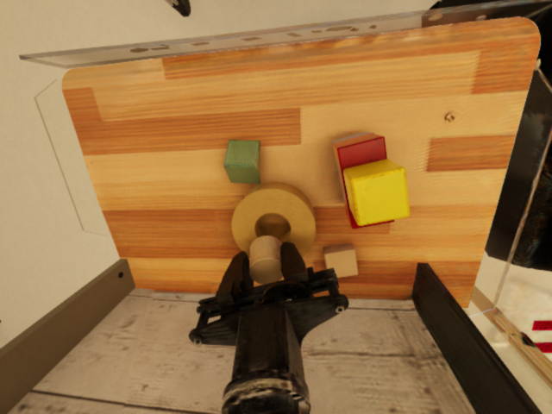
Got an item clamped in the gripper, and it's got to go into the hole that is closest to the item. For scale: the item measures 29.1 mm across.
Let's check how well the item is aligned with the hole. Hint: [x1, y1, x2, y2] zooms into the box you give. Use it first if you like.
[230, 180, 330, 280]
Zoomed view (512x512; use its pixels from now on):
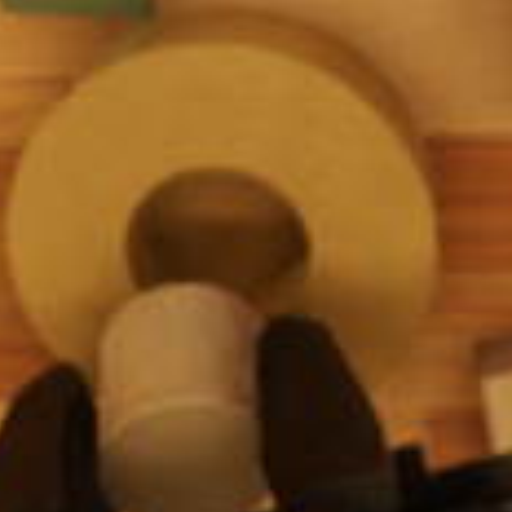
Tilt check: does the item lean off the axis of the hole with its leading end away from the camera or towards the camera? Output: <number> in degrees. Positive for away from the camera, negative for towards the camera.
-8
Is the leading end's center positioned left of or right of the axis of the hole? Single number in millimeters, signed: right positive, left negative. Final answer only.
-0.5
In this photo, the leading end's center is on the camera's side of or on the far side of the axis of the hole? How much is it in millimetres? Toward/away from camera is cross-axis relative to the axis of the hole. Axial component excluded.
14.9 mm to the far side
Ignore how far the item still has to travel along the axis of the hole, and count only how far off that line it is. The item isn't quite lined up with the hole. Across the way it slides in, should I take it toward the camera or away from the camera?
toward
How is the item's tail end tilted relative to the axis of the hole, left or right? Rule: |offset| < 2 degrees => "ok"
right
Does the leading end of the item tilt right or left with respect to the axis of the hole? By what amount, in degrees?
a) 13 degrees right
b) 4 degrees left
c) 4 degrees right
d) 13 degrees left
d
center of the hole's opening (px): (217, 253)
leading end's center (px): (185, 346)
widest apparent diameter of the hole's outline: 187 px
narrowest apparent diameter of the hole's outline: 167 px
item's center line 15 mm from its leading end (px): (187, 407)
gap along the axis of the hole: 8.4 mm
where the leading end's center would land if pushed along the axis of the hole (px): (192, 323)
